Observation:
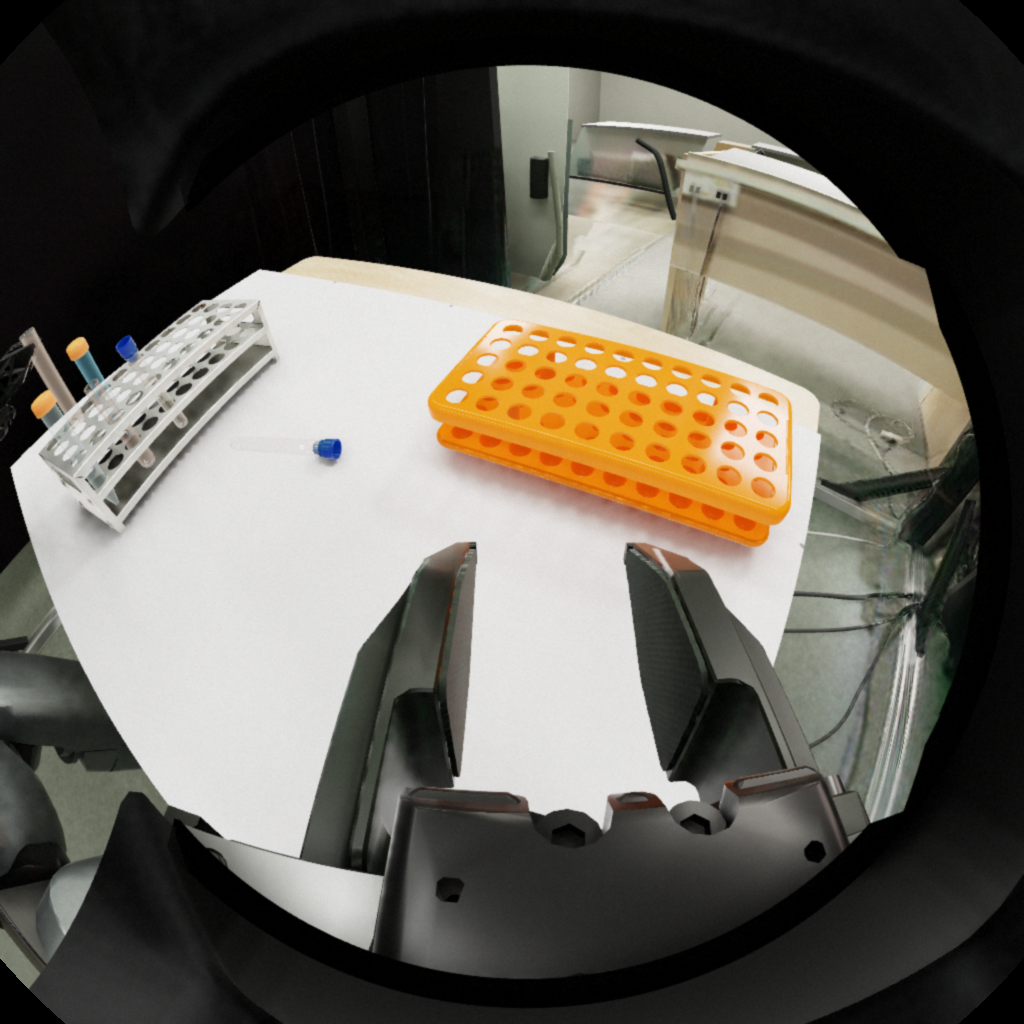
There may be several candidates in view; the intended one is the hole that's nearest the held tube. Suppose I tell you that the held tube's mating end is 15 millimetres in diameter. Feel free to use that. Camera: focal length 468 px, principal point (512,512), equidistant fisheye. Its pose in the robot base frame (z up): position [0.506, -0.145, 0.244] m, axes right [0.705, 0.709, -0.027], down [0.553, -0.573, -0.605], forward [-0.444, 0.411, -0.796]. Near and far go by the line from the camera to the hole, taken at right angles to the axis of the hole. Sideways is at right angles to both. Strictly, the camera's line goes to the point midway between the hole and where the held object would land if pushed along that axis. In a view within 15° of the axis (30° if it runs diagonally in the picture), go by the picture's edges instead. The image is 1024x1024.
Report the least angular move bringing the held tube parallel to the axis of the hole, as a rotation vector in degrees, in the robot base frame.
[2, 1, 0]
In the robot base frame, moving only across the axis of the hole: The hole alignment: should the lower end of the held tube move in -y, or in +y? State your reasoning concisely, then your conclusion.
Move down in the image ≈ 3.8 mm, along [0.25, -0.97, 0.00]
Move away from the camera ≈ 3.9 mm, along [-0.97, -0.25, 0.00]
y: 3.8 × -0.97 + 3.9 × -0.25 = -4.7 mm
Answer: -y
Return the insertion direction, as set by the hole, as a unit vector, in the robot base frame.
[0.00, 0.00, -1.00]
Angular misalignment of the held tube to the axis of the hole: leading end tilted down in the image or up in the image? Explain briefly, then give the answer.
Leading end at (80,424)
50 mm back along its center line: (53,380)
If it were straight, that would be at (51,381)
The difference has a component of 1.9 px up in the image
At about 1.17 px/mm, that's 1.9 / 1.17 = 1.6 mm
Its upper end leans asin(1.6 / 50) = 2° that way, so its leading end points down in the image
Answer: Down
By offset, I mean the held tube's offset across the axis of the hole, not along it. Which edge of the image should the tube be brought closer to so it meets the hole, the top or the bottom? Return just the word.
bottom
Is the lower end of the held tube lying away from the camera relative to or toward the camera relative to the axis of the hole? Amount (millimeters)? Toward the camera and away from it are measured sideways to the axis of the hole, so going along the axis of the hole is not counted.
Unclear from this view: somewhere between 8.0 mm toward and 3.0 mm away. I'd look again from closer, or from another side.
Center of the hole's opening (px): (78,428)
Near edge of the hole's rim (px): (80,431)
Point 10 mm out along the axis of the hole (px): (72,420)
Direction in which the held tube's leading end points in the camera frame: [0.02, 0.63, 0.78]
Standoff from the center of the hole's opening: 2.4 mm
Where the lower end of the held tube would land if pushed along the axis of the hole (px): (82,426)
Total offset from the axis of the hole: 5.5 mm
